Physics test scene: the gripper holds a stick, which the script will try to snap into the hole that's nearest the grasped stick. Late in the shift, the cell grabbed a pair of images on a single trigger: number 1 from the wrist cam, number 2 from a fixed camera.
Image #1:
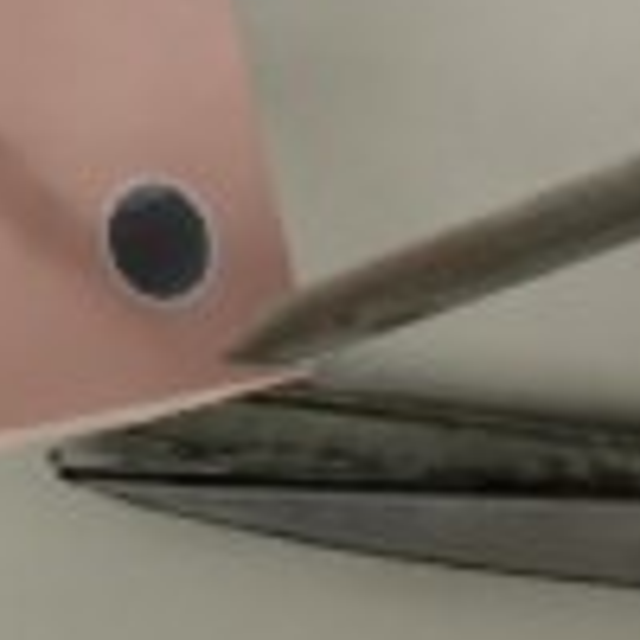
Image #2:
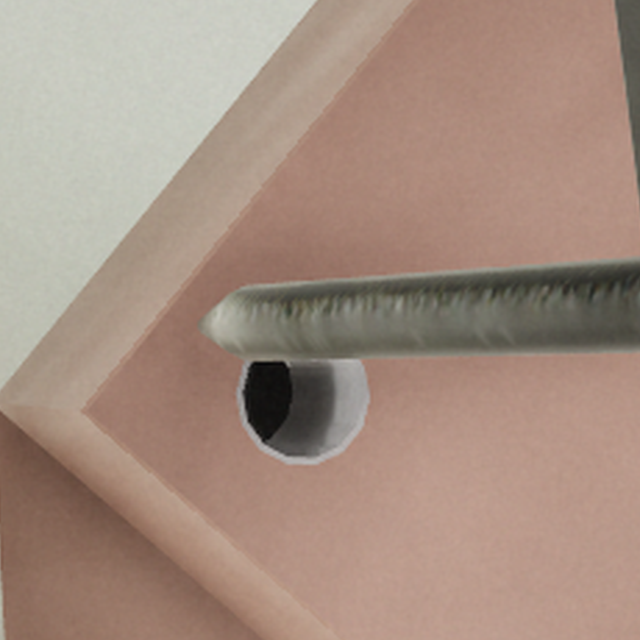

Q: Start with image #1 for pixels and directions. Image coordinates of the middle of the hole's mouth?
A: (159, 240)
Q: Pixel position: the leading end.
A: (225, 355)
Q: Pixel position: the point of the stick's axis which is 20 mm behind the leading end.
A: (378, 296)
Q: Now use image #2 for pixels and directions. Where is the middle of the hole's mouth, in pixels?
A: (303, 395)
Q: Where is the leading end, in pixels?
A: (204, 325)
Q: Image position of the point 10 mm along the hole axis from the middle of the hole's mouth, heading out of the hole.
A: (354, 399)
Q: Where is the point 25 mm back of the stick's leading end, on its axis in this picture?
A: (354, 318)
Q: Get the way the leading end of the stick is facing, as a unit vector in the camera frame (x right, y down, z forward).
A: [-0.30, -0.11, 0.95]
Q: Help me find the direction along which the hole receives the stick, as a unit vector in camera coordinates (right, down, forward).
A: [-0.25, -0.13, 0.96]
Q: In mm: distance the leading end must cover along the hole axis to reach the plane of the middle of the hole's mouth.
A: 2.5 mm
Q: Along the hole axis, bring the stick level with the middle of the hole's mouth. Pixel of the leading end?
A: (193, 325)
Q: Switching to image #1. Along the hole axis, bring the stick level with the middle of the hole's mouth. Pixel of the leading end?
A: (205, 361)
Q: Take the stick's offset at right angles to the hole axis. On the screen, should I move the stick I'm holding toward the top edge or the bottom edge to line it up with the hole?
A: top
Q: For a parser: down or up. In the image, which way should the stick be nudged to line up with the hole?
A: up
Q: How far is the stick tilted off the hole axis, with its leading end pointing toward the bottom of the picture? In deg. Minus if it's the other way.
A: 2
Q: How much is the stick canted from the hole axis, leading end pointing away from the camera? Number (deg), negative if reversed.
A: 3
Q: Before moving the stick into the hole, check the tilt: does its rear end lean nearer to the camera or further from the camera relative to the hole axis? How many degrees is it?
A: 3 degrees nearer
